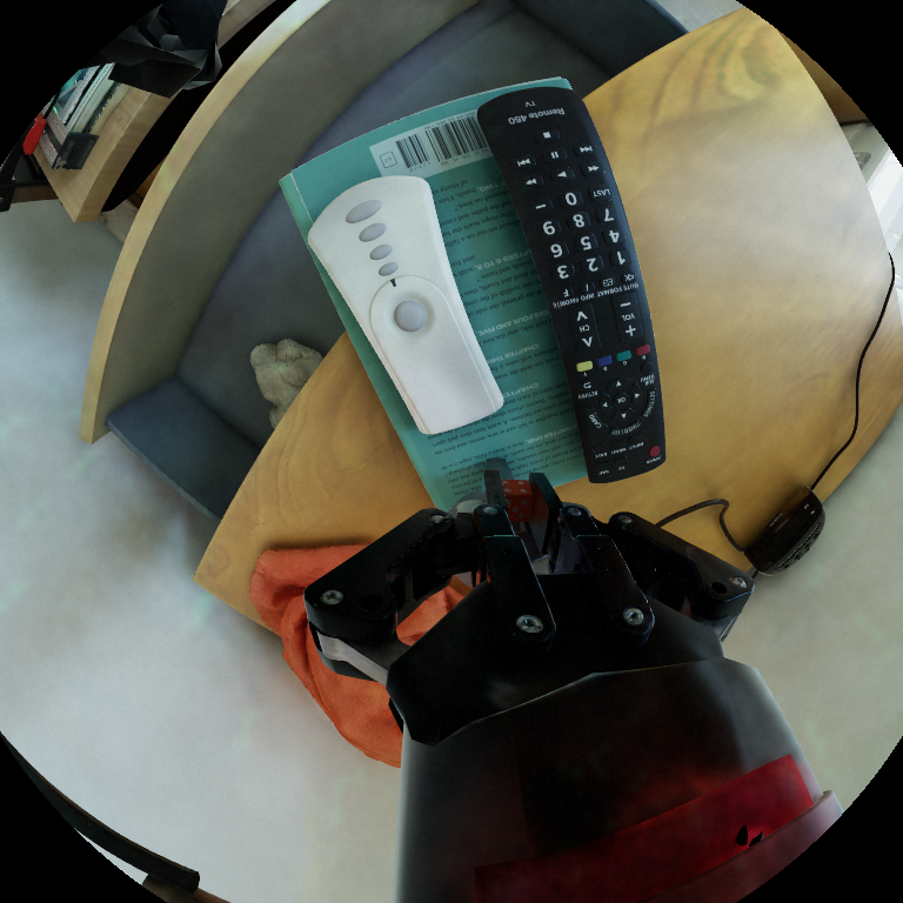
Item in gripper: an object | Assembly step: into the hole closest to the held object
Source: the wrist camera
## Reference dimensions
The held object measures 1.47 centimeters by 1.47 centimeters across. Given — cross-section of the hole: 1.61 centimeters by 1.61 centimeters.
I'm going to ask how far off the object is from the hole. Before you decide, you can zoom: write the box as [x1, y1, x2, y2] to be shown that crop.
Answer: [450, 470, 570, 590]
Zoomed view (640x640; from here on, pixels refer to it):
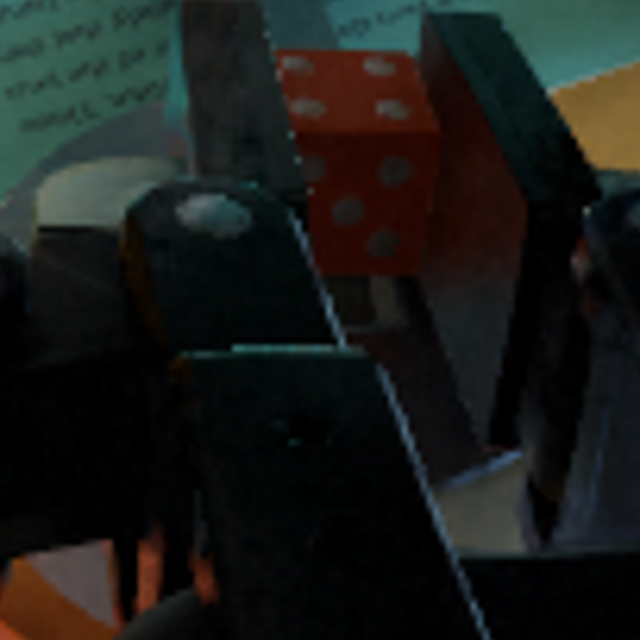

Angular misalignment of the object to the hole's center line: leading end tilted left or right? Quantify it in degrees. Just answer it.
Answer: left, 3.9 deg

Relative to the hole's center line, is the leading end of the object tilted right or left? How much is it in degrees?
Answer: left, 3.9 deg

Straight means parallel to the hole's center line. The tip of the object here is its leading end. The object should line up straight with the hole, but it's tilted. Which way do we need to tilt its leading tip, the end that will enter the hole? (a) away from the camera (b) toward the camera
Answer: a

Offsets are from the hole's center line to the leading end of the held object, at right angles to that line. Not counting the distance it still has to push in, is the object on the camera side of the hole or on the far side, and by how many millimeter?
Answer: On the far side, 2 mm.

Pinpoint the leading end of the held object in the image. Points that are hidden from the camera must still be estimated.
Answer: (324, 230)

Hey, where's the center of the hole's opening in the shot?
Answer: (299, 266)

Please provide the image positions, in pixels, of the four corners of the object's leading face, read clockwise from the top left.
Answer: (234, 183), (391, 187), (418, 279), (251, 276)

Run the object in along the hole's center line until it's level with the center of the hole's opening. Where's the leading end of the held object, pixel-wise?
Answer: (322, 254)

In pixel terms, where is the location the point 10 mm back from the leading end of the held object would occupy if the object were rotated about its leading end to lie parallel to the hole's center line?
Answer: (330, 140)
